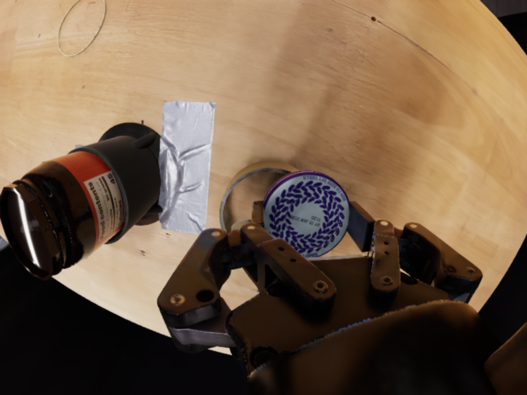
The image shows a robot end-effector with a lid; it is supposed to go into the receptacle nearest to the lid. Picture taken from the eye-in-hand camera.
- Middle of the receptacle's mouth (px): (269, 218)
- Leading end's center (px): (305, 215)
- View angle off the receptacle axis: 24°
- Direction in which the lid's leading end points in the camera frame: [-0.02, -0.24, 0.97]
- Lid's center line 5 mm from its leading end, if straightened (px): (306, 217)
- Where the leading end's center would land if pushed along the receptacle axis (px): (302, 206)
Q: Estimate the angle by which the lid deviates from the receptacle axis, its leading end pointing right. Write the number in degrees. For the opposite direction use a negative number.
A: -3
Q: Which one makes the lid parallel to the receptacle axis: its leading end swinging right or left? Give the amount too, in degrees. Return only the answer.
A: Right, 3°
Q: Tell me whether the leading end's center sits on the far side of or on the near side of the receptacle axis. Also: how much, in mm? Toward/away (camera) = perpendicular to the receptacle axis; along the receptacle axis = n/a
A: Near side, 6 mm
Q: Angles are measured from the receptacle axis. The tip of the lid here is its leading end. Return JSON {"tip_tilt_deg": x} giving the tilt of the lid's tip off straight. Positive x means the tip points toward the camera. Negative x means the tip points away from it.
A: {"tip_tilt_deg": -4}
